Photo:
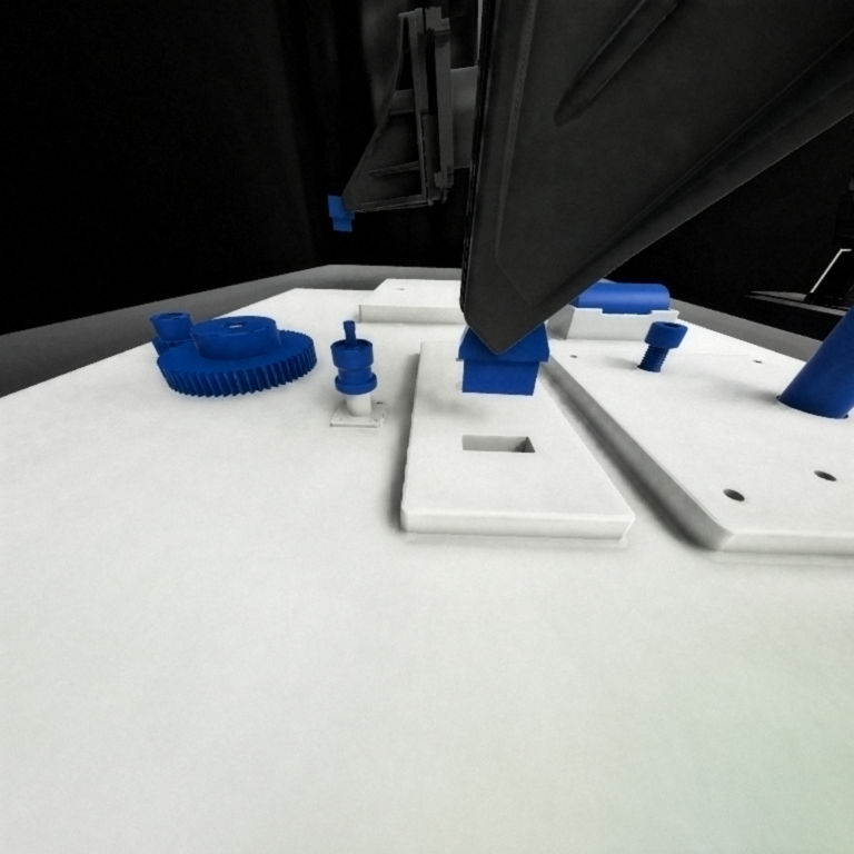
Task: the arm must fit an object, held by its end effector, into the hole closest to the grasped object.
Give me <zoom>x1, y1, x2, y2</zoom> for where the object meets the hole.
<zoom>420, 330, 560, 470</zoom>
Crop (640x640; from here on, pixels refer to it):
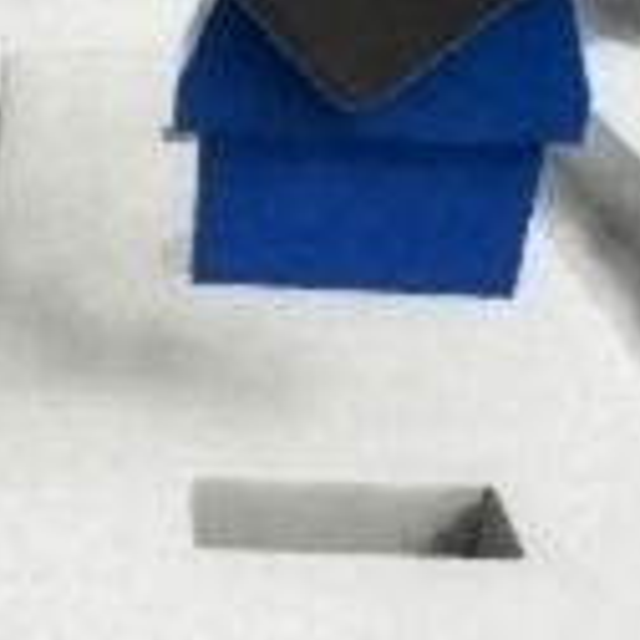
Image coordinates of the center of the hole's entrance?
[349, 514]
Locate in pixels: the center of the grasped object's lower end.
[346, 266]
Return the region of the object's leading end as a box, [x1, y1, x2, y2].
[190, 236, 514, 299]
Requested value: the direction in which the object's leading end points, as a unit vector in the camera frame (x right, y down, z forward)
[0.02, 0.83, 0.56]
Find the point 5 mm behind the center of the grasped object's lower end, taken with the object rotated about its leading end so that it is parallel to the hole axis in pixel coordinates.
[360, 186]
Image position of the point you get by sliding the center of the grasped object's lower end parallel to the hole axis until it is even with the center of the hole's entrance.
[312, 459]
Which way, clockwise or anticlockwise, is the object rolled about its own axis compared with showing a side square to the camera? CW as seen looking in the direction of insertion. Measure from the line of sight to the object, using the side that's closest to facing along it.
anticlockwise
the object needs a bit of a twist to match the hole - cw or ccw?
ccw
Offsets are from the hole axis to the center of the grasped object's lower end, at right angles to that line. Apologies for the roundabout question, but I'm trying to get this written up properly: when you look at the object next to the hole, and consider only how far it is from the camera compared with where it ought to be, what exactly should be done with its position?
Move it closer to the camera
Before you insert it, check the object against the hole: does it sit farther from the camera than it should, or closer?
Farther
